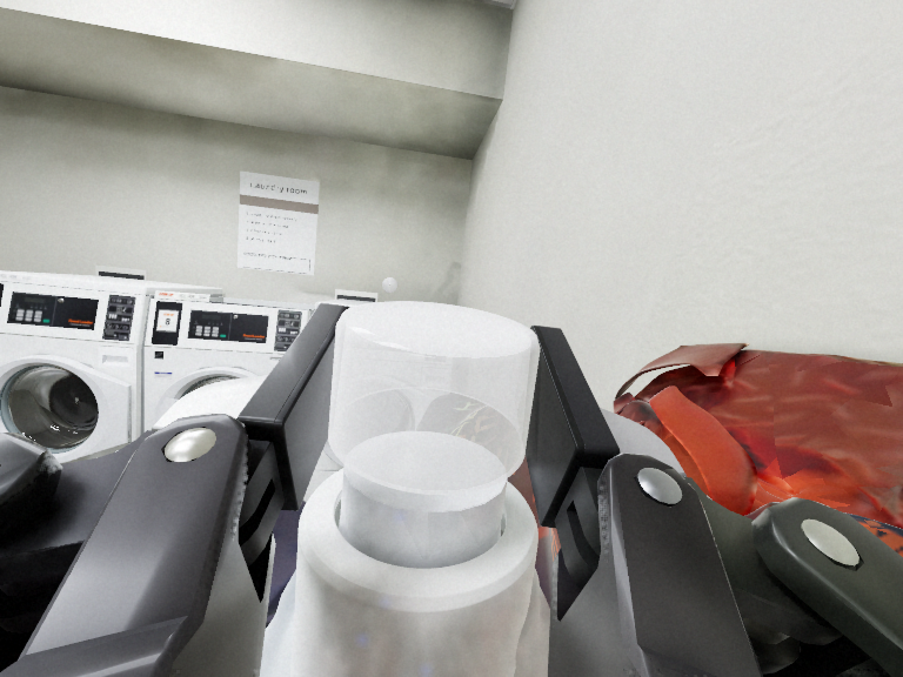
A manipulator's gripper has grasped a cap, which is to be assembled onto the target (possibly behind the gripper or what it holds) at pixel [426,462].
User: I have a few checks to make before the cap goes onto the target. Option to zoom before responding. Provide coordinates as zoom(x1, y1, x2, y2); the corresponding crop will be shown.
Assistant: zoom(260, 260, 620, 620)
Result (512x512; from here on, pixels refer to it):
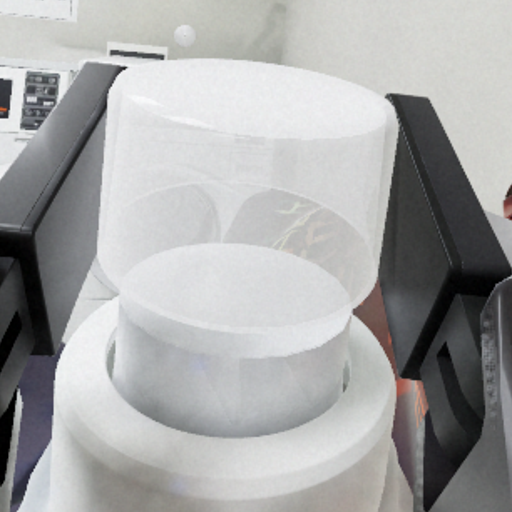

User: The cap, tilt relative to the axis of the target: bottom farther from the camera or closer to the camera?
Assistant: Farther

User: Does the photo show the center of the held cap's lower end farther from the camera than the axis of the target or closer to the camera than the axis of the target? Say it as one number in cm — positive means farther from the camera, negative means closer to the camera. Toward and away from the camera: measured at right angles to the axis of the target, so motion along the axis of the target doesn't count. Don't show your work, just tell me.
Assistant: -0.3
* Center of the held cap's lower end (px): (241, 238)
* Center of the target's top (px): (237, 287)
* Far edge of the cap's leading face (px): (247, 183)
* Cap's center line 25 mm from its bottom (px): (257, 94)
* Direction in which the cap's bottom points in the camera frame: [-0.12, 0.96, 0.26]
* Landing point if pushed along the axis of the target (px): (235, 296)
